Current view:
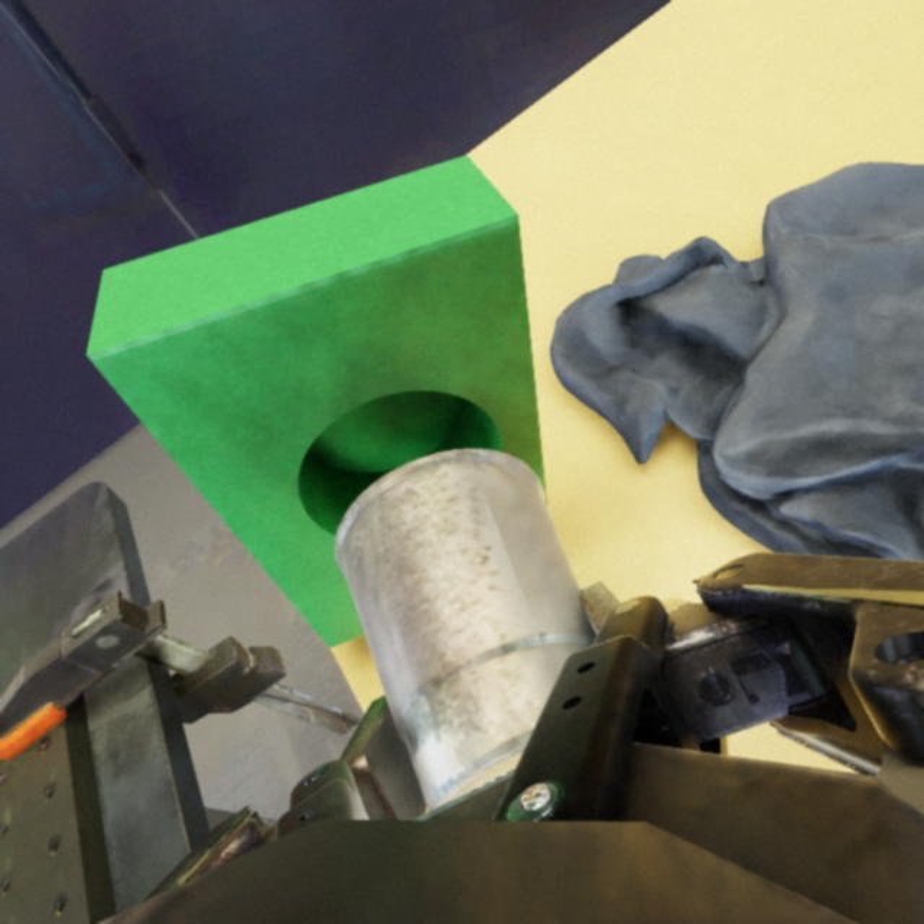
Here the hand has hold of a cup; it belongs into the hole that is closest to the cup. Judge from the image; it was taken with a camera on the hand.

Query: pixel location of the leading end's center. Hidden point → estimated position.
(443, 529)
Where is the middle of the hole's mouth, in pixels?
(405, 476)
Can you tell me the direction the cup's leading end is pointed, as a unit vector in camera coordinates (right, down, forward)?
[-0.31, -0.68, 0.66]
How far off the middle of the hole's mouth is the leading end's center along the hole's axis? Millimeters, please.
24 mm
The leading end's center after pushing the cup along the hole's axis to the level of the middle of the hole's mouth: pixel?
(422, 473)
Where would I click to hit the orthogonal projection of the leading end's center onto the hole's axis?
(424, 533)
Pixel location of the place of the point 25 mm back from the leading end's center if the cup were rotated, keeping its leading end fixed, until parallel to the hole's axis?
(469, 600)
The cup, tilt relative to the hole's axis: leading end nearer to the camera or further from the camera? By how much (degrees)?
Further, 1°
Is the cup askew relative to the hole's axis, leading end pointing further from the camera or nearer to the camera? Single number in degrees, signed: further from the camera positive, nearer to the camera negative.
+1
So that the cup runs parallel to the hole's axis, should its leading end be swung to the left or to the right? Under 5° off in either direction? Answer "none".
none
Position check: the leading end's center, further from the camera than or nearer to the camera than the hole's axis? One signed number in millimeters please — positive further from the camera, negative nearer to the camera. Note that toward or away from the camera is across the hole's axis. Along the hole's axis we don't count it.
+2
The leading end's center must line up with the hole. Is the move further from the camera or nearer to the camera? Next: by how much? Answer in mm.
Nearer, 2 mm
